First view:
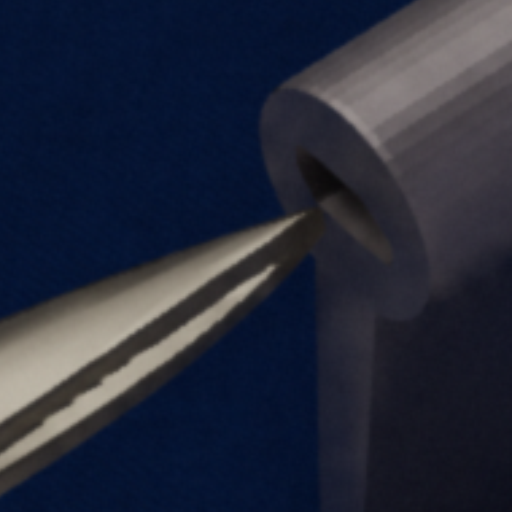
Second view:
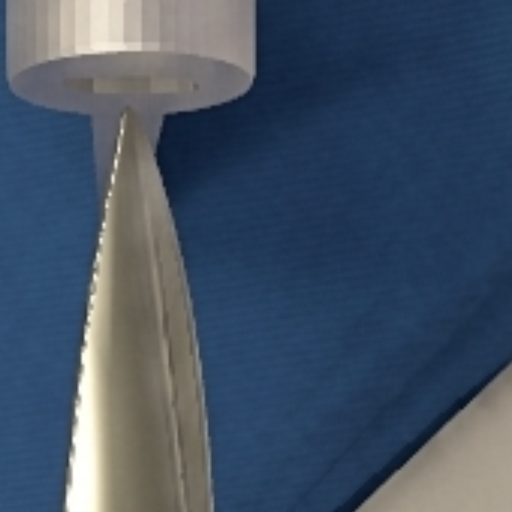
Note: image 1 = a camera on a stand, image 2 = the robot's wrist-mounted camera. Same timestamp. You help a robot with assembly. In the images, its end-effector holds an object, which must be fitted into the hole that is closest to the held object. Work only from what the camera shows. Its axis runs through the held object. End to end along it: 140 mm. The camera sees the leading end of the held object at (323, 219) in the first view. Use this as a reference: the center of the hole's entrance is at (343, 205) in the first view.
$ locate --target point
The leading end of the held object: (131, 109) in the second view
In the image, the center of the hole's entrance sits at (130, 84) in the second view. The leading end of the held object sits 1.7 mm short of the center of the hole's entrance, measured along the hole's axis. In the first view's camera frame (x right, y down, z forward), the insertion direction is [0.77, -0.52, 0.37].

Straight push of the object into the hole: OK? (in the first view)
No. Swing the object's rear end 3.1° toward the bottom of the picture and 5.3° away from the viewer, pivoting on its leading end. Then slide it straight in.

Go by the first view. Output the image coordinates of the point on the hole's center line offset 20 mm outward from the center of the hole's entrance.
(104, 358)

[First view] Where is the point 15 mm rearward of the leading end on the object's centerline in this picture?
(145, 317)

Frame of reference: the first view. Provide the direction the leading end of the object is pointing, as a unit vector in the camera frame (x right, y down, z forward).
[0.77, -0.45, 0.45]

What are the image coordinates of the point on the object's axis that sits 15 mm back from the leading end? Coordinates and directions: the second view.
(133, 314)

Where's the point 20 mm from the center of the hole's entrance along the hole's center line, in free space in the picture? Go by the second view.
(132, 365)

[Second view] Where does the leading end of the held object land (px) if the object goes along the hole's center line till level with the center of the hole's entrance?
(131, 85)

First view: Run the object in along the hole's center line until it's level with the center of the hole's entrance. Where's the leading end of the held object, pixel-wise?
(344, 206)

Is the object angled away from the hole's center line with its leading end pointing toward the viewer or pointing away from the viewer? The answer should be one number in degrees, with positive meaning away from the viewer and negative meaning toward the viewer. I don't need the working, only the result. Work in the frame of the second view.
6.1

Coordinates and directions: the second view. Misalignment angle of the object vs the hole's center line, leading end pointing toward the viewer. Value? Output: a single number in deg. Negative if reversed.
-6.1
